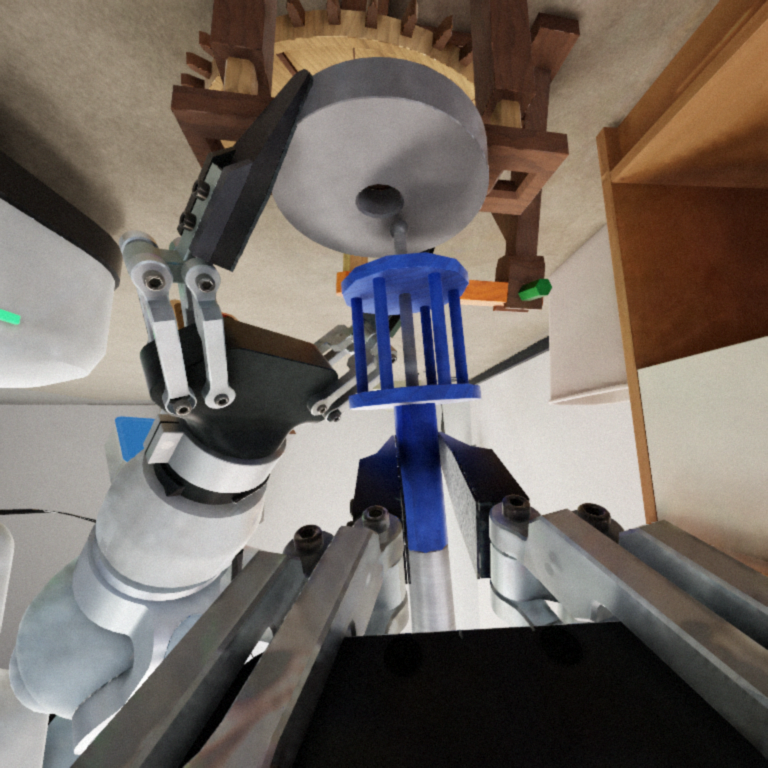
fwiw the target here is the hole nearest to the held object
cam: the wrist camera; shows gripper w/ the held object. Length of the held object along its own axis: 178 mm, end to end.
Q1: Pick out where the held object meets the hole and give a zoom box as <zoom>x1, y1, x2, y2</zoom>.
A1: <zoom>310, 180, 450, 320</zoom>
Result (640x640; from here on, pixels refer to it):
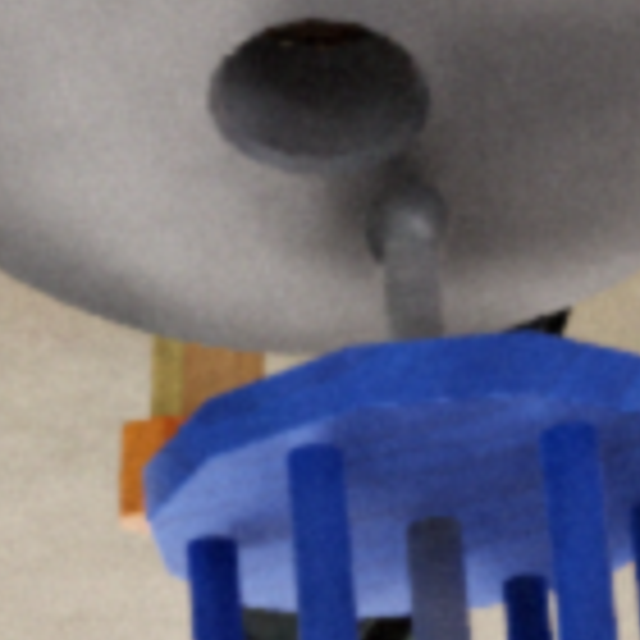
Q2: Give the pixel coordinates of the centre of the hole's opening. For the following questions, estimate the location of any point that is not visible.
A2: [319, 102]
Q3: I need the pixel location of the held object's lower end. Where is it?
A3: [403, 184]
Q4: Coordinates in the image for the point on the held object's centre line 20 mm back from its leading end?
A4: [421, 396]
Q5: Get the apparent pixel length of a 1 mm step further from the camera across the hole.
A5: 8.4
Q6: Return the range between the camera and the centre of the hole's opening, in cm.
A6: 14.5 cm
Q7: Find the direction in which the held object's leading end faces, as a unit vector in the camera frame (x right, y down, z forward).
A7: [-0.08, -0.99, 0.11]
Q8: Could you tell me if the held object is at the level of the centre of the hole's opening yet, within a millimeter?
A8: Yes
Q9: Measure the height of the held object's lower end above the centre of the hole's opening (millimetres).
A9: 0.7 mm
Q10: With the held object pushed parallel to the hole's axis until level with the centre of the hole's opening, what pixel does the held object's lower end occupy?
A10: [402, 177]
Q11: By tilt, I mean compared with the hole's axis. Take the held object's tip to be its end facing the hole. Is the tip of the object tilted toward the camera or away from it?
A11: toward
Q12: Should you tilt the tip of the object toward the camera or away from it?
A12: away
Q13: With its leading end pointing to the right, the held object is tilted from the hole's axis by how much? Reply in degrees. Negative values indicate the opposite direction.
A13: -4.3
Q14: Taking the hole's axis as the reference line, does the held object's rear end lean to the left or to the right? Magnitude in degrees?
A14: Right, 4.3 degrees
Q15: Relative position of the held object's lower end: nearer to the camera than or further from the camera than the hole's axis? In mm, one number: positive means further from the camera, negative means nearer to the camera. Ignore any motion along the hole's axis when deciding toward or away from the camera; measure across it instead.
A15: +9.7
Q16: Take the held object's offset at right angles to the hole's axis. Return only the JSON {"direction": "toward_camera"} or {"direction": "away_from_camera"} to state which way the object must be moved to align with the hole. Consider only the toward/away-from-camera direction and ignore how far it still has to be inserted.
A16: {"direction": "toward_camera"}
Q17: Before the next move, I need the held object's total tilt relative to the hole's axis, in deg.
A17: 5.5 degrees
